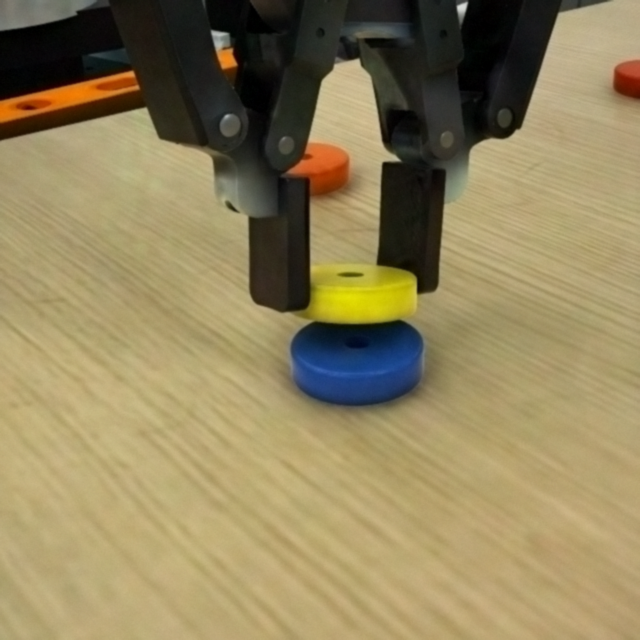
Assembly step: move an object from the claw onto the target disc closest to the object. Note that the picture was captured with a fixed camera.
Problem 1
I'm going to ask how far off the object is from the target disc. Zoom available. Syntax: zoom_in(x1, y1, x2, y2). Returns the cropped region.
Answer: zoom_in(230, 180, 480, 430)
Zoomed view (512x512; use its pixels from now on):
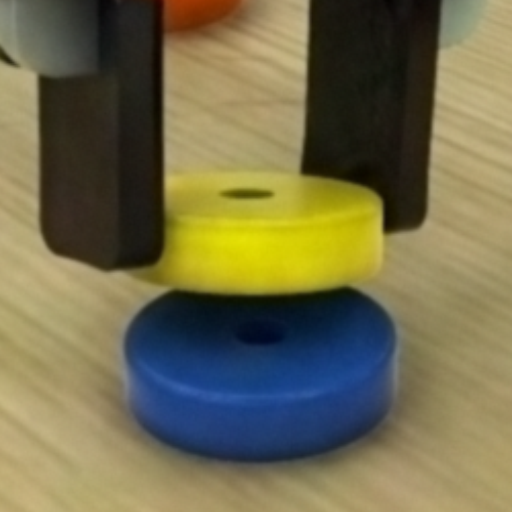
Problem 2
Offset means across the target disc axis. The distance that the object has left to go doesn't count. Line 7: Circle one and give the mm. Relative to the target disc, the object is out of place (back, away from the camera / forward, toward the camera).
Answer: Back, away from the camera, 5.7 mm
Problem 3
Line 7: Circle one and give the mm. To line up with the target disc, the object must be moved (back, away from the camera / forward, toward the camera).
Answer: Forward, toward the camera, 5.7 mm
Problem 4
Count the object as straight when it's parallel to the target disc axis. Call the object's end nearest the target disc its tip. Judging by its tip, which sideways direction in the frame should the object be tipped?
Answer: Right
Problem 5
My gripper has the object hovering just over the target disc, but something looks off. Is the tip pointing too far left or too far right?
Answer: Too far left.
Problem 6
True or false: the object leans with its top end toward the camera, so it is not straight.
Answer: False
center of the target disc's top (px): (259, 330)
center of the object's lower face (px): (246, 267)
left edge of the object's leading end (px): (112, 265)
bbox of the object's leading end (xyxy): [112, 240, 380, 296]
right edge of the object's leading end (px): (381, 268)
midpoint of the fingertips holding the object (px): (235, 252)
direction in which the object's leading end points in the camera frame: [-0.01, 0.98, 0.22]
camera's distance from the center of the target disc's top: 32.3 cm
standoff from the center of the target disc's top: 6.7 mm
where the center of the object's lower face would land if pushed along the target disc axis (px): (248, 310)
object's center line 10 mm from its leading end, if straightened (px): (244, 201)
